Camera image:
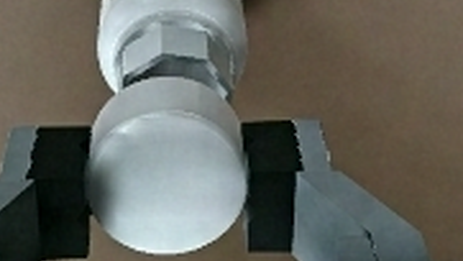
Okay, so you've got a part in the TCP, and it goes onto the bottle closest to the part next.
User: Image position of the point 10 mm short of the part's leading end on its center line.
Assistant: (167, 174)
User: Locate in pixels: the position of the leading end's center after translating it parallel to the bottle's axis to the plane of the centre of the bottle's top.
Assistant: (166, 111)
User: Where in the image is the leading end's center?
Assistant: (167, 144)
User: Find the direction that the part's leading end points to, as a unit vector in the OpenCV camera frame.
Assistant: [-0.05, -0.29, 0.96]
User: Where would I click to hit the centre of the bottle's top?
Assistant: (175, 102)
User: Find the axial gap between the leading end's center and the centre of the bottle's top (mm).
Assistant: 10.3 mm
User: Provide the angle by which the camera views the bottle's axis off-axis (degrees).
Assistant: 37 degrees
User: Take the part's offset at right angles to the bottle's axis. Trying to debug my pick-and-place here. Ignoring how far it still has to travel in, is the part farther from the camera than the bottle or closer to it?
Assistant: Farther
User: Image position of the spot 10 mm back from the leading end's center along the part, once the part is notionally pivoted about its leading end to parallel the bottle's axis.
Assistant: (167, 179)
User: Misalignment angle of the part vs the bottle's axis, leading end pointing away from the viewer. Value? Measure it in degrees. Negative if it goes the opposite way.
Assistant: 7
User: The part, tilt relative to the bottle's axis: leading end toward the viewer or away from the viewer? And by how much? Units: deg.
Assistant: away, 7 degrees
